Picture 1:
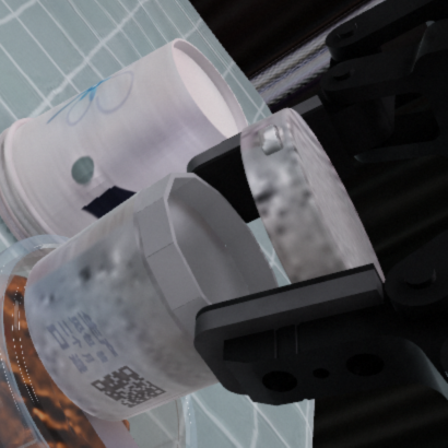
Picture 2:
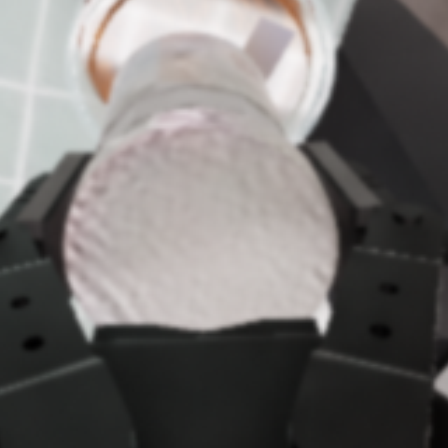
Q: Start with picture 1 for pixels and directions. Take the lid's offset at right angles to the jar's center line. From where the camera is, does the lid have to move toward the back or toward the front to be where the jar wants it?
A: front
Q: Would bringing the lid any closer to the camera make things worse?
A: No
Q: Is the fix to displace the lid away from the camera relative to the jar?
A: No
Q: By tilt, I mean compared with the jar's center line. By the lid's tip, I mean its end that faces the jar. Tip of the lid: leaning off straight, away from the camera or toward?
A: Toward
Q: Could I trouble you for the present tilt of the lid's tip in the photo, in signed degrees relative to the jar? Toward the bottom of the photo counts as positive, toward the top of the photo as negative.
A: -6°
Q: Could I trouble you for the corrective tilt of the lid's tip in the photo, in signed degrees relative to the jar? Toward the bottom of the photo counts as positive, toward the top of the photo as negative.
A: +6°
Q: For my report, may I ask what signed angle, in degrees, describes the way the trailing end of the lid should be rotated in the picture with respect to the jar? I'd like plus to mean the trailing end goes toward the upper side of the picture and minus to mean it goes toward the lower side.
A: +6°
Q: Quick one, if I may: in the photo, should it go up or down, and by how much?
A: Up, 3 mm
